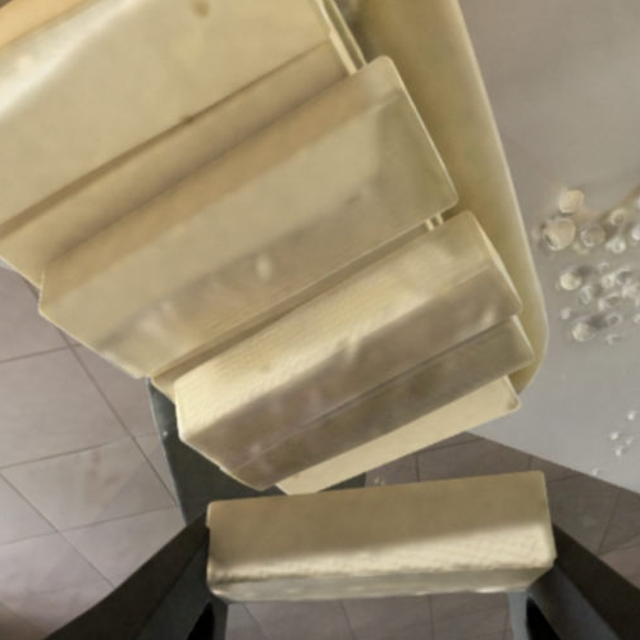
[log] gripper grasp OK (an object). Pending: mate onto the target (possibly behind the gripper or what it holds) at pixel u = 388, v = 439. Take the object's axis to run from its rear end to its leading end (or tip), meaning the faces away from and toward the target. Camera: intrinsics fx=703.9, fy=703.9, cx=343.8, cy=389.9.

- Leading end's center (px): (366,504)
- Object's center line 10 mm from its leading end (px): (368,570)
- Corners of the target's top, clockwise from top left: (254,470), (498,363), (522,408), (295,502)
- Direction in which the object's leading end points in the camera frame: [-0.01, -0.89, 0.46]
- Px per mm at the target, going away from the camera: 3.0

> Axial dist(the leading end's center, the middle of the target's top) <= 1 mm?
No
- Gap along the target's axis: 19.0 mm
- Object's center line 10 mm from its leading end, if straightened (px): (380,564)
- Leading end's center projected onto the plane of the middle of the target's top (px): (345,407)

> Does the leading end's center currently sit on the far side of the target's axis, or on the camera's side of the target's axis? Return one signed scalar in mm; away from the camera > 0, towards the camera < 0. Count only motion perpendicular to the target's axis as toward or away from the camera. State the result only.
-12.5

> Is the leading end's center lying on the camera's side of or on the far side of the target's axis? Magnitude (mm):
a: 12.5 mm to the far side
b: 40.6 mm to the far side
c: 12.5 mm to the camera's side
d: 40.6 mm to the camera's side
c

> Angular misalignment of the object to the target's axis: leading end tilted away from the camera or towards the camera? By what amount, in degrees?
Towards, 9.9°

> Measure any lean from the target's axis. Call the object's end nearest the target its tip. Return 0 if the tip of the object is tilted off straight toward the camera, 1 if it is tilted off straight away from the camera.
0

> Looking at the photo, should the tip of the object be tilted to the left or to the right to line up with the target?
To the left.

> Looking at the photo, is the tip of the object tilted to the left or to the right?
To the right.

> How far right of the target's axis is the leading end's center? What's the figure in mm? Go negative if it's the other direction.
-6.0

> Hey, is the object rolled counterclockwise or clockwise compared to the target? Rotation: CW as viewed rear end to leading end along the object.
Clockwise

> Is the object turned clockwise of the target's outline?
Yes.
